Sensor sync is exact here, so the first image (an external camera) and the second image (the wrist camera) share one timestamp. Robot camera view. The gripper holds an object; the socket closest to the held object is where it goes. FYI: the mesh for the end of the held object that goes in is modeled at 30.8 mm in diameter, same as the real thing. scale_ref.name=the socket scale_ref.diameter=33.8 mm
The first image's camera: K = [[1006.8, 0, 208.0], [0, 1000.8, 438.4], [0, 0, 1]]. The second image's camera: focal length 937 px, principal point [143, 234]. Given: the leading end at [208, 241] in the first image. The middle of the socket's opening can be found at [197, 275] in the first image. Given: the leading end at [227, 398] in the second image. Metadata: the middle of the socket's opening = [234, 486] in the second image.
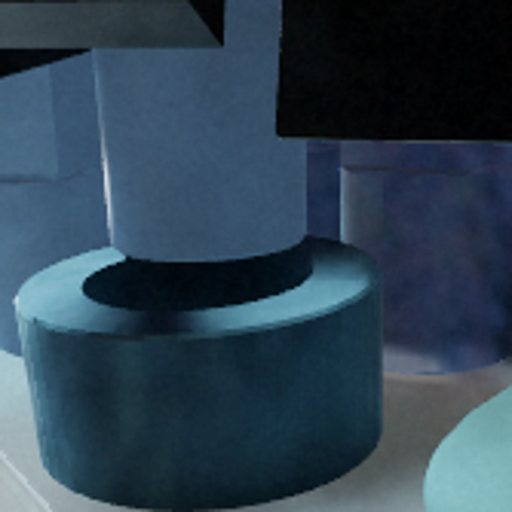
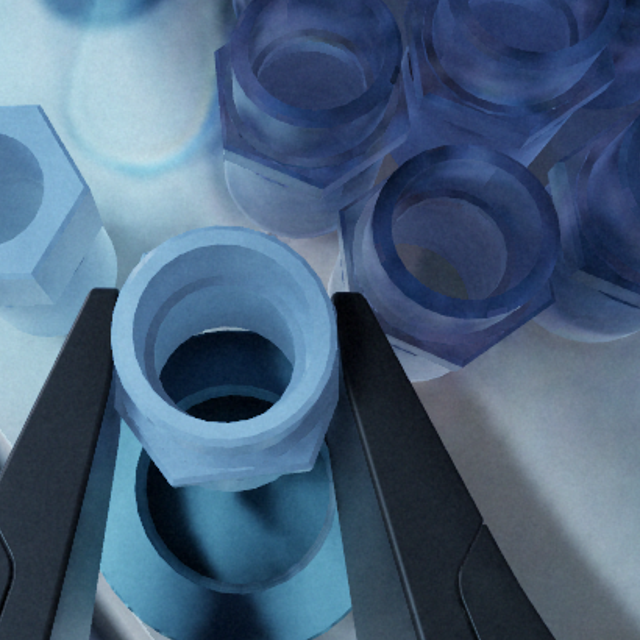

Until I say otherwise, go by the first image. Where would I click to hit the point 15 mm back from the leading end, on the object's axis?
[203, 143]

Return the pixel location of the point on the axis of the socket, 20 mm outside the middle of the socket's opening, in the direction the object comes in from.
[184, 134]

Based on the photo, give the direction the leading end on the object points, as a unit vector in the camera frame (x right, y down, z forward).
[0.06, 0.92, 0.39]

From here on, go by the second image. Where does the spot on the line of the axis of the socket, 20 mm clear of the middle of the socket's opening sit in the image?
[232, 485]

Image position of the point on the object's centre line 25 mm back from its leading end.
[226, 374]

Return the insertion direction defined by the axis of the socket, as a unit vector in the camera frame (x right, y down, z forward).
[0.11, 0.26, 0.96]

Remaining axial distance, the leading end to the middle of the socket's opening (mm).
1.4 mm

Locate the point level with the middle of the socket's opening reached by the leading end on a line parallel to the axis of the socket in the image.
[228, 398]

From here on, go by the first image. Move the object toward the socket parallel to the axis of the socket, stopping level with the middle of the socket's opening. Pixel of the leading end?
[209, 249]

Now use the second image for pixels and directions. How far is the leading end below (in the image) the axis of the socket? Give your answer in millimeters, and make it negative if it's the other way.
-14.5

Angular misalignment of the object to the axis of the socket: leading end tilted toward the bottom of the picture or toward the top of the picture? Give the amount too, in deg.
2 degrees down

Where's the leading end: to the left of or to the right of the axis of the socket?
left

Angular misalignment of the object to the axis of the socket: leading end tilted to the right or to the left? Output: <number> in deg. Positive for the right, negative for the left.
-1
